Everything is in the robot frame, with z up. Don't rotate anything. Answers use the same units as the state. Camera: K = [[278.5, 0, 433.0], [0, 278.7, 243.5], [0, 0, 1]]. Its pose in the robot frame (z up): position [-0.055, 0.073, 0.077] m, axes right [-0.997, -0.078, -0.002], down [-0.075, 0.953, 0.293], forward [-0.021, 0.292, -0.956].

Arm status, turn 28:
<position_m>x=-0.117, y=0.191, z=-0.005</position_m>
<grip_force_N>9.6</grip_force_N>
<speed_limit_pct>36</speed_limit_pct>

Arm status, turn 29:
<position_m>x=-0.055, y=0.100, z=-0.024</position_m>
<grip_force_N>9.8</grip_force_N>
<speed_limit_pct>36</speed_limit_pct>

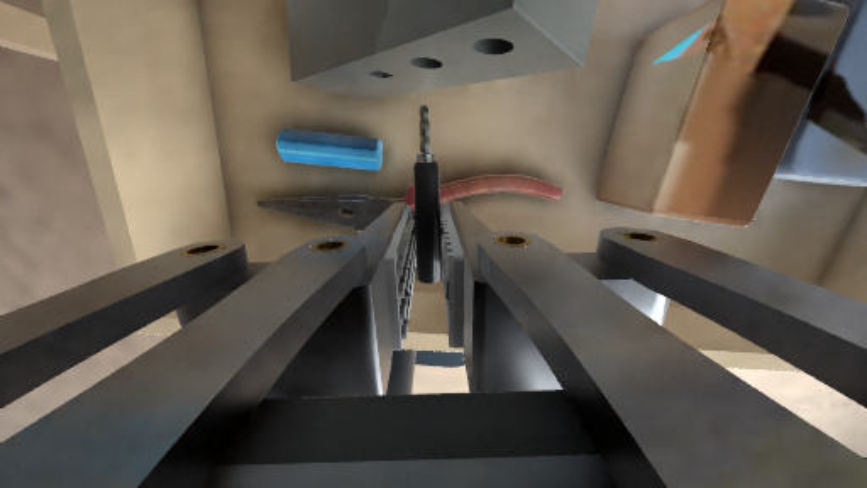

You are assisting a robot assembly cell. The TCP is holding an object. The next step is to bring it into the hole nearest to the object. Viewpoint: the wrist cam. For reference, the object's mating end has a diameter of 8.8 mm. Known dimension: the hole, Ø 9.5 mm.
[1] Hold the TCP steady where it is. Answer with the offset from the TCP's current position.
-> x=0.000, y=0.000, z=0.000

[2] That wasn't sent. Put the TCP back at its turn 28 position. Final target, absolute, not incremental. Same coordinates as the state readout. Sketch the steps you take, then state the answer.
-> Now at x=-0.055, y=0.100, z=-0.024
Move by x=-0.062, y=0.091, z=0.019
x: -0.055 - 0.062 = -0.117
y: 0.100 + 0.091 = 0.191
z: -0.024 + 0.019 = -0.005
Answer: x=-0.117, y=0.191, z=-0.005
